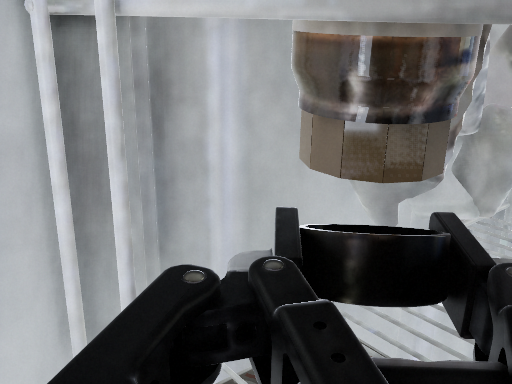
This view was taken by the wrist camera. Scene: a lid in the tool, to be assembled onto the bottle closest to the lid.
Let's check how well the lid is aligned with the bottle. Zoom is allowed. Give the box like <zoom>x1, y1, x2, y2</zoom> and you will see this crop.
<zoom>180, 80, 480, 380</zoom>
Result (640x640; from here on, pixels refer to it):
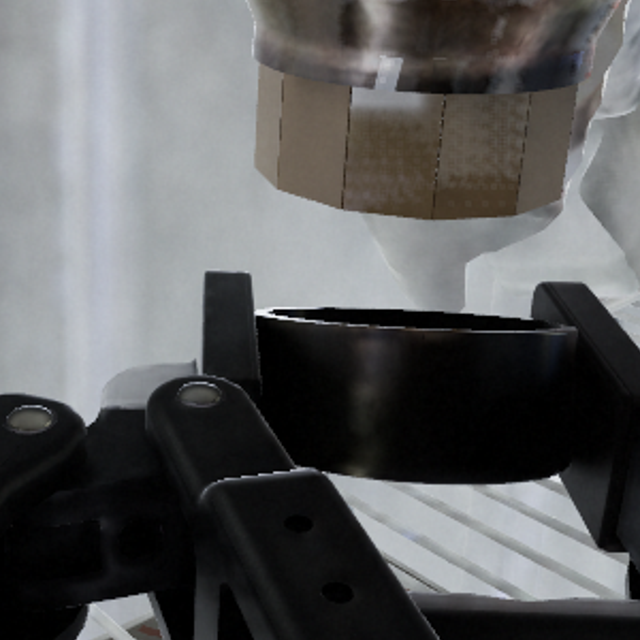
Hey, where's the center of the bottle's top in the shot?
(406, 173)
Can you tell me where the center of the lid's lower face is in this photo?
(409, 318)
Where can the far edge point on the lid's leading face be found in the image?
(412, 309)
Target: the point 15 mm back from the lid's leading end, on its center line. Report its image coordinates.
(406, 425)
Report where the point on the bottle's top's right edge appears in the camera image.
(565, 185)
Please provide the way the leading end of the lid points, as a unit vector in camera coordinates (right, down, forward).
[0.04, -1.00, 0.00]
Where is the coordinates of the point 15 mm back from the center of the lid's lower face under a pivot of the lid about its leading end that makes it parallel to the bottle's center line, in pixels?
(400, 413)
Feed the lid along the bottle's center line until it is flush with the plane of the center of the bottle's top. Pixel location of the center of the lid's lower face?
(425, 162)
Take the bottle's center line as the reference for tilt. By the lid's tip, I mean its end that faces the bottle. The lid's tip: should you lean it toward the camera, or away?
toward
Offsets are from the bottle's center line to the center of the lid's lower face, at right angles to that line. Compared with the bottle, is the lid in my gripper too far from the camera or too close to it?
It's too far from the camera.
